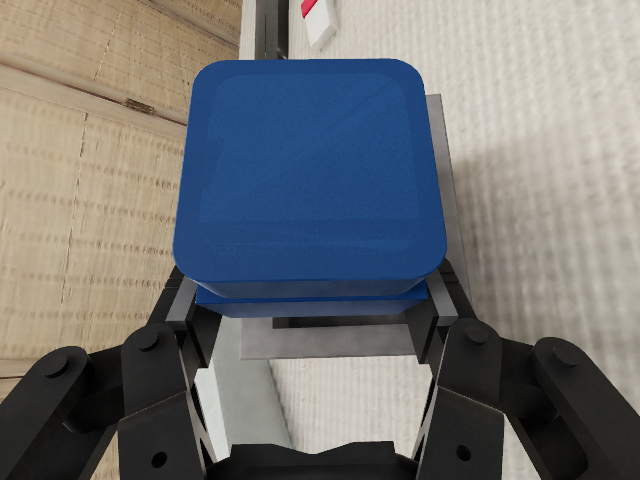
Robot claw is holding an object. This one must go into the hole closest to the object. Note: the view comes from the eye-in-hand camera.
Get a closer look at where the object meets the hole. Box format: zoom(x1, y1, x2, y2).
zoom(180, 110, 550, 480)
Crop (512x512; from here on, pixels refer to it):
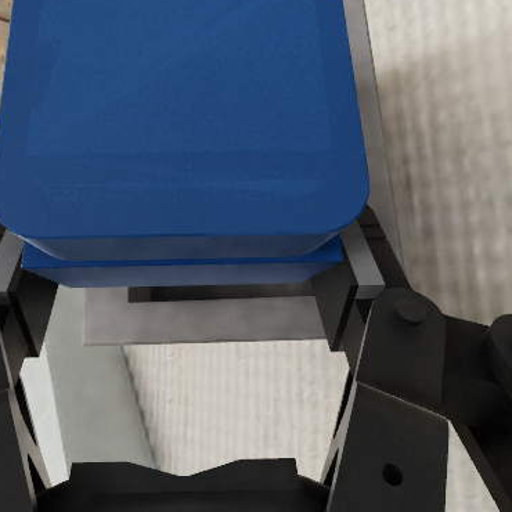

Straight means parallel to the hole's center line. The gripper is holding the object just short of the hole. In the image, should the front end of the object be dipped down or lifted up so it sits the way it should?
up

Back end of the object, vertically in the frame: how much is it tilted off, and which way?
4°, up

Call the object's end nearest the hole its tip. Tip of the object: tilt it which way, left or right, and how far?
6° to the right

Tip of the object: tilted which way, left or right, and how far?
6° to the left

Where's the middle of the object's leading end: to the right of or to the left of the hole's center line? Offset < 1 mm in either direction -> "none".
left

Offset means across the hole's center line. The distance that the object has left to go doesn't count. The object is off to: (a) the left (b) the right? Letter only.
a

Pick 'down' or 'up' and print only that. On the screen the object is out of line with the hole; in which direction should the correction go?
down

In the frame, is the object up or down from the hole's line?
It's up from the line in the frame.
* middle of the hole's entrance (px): [228, 193]
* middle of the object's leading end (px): [183, 175]
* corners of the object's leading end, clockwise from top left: [81, 82], [282, 78], [301, 283], [68, 288]
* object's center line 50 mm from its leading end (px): [179, 89]
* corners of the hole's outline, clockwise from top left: [128, 107], [321, 92], [345, 294], [127, 303]
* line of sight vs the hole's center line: 13 degrees
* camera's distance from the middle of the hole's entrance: 14.7 cm
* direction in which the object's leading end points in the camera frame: [0.00, 0.32, 0.95]

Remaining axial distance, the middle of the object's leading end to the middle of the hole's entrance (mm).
Can't tell exactly when looking along the axis: roughly 5 to 21 mm. A look from the side would settle it.
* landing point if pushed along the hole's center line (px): [188, 186]
